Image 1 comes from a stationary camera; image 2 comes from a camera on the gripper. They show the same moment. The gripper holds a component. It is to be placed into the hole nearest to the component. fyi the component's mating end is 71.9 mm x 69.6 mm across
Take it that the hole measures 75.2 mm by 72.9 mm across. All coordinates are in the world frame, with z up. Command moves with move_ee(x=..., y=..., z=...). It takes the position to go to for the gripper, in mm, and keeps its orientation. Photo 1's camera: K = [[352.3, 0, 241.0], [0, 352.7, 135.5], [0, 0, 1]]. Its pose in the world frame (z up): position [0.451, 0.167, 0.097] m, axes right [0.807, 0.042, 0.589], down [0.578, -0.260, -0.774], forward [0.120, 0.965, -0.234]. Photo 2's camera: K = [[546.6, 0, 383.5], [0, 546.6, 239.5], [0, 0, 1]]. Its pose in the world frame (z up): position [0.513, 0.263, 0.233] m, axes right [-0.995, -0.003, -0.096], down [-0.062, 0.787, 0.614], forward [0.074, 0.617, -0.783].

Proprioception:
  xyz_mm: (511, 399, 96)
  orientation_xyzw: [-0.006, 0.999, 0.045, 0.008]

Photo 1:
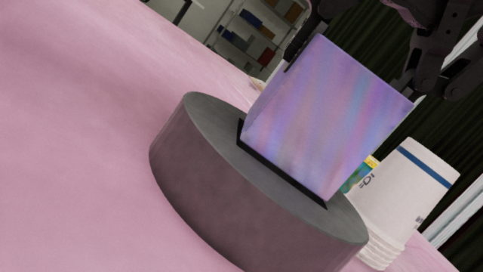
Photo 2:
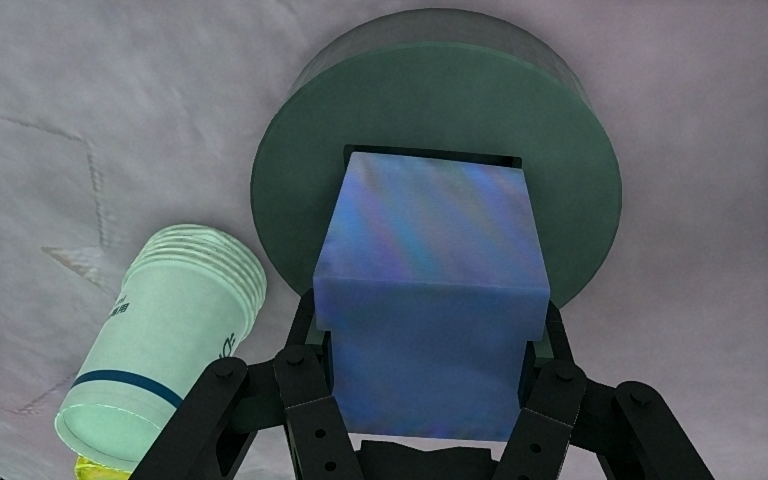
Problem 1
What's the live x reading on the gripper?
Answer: 511 mm
